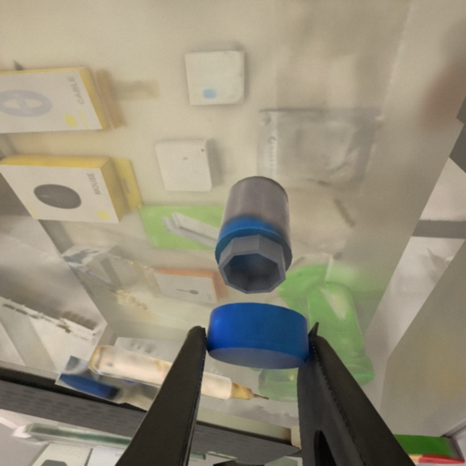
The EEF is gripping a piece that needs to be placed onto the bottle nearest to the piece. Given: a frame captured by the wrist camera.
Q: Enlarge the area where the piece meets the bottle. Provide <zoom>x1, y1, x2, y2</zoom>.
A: <zoom>130, 210, 340, 420</zoom>
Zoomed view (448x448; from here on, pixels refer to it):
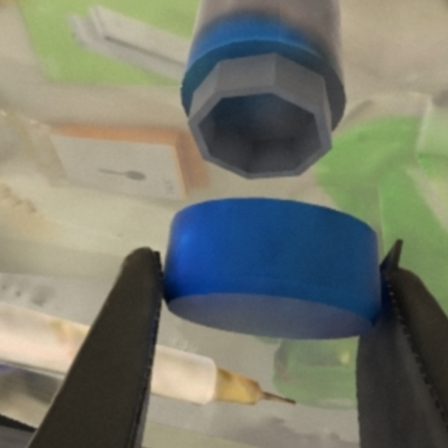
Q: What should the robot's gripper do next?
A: Swing the piece's tail end 13.8° closer to the camera, pivoting on its leading end. Move the piece 2.6 mm left and 2.4 mm closer to the camera. Then guide it straight on.
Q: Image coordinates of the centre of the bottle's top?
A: (259, 136)
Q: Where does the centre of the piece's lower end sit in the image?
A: (272, 235)
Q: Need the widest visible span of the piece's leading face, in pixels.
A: 208 px
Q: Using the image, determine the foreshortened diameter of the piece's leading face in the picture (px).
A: 66 px
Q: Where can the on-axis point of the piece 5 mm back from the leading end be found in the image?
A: (270, 276)
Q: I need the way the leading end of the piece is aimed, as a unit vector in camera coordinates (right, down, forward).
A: [0.10, -0.82, 0.57]
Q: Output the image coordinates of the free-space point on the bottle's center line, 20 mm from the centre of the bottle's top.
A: (249, 267)
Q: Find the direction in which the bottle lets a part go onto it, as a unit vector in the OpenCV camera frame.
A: [0.11, -0.66, 0.74]
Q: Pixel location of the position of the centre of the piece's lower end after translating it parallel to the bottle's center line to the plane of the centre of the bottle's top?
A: (276, 148)
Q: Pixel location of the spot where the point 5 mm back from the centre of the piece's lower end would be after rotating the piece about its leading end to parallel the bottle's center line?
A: (270, 272)
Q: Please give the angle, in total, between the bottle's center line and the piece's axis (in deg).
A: 13.8°
